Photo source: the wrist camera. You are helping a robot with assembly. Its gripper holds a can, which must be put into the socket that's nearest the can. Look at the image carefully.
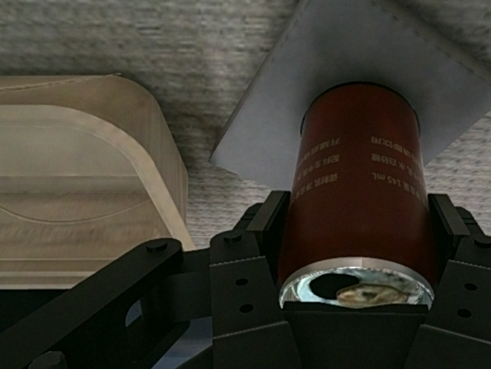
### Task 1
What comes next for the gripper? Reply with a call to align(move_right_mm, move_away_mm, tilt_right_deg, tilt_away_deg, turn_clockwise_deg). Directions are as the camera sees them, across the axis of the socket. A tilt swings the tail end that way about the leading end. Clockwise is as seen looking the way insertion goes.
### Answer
align(-0.1, 5.6, 1, 1, 0)
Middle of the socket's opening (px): [360, 135]
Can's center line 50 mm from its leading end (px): [358, 212]
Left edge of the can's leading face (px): [304, 128]
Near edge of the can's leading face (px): [359, 80]
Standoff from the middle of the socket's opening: 1 mm
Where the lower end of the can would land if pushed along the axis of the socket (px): [360, 126]
